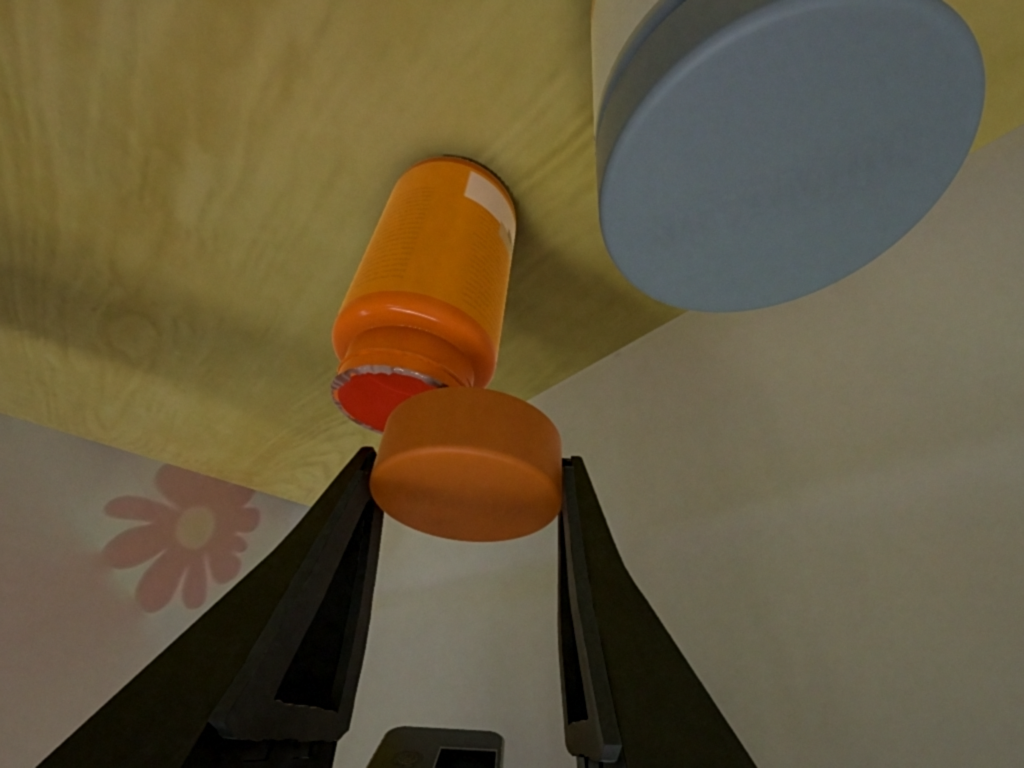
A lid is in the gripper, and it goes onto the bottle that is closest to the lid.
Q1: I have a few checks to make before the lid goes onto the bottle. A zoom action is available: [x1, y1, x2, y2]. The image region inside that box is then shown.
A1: [200, 180, 690, 670]
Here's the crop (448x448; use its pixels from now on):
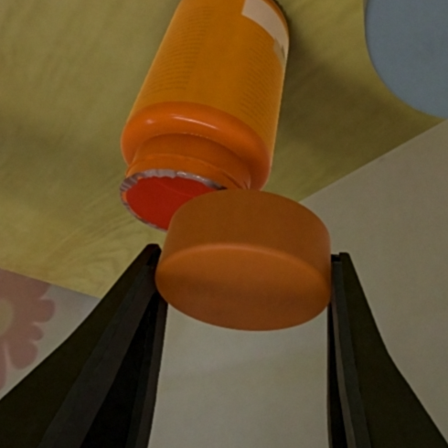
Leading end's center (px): x=250, y=242
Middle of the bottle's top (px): x=183, y=209
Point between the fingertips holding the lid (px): x=247, y=258
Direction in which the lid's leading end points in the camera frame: [0.06, -0.73, 0.68]
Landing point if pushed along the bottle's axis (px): x=253, y=221
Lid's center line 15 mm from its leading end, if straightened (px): x=242, y=287
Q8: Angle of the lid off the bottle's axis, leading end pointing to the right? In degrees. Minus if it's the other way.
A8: 0
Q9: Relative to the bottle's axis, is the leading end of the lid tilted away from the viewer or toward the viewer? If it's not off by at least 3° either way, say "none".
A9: Away
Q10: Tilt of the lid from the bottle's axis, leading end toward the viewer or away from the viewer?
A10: Away
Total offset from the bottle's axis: 23 mm
